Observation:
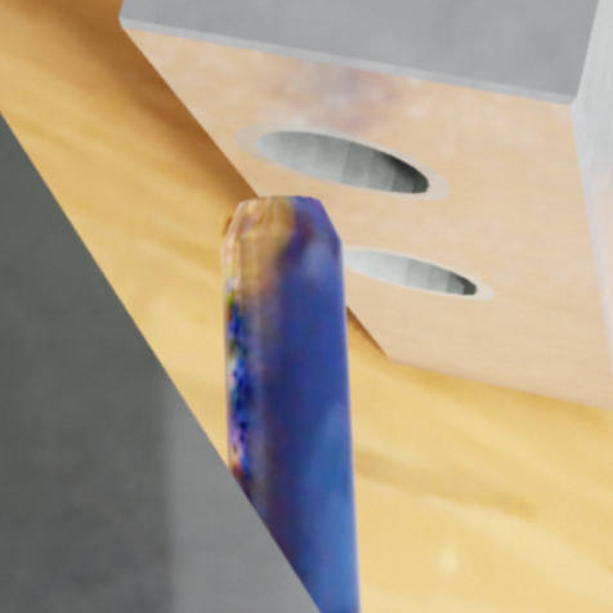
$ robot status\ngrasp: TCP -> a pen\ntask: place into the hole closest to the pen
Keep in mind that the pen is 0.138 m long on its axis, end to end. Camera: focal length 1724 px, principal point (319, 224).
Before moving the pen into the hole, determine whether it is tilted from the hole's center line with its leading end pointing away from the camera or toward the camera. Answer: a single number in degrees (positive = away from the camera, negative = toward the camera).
-5

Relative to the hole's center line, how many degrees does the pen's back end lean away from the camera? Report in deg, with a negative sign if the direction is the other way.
+5

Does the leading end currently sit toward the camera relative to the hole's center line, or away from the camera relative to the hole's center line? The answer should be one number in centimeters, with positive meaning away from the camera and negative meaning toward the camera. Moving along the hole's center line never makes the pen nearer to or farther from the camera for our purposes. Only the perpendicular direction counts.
+0.05

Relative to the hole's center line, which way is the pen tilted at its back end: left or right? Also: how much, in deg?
right, 16°
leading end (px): (280, 201)
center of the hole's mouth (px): (343, 164)
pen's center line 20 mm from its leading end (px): (287, 406)
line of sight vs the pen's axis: 82°
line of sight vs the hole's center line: 76°
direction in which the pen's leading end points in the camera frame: [-0.04, -0.99, 0.12]
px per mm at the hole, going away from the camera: 2.5
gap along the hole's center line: 0.51 cm
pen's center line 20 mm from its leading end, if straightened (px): (228, 399)
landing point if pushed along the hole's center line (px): (293, 152)
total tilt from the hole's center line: 17°
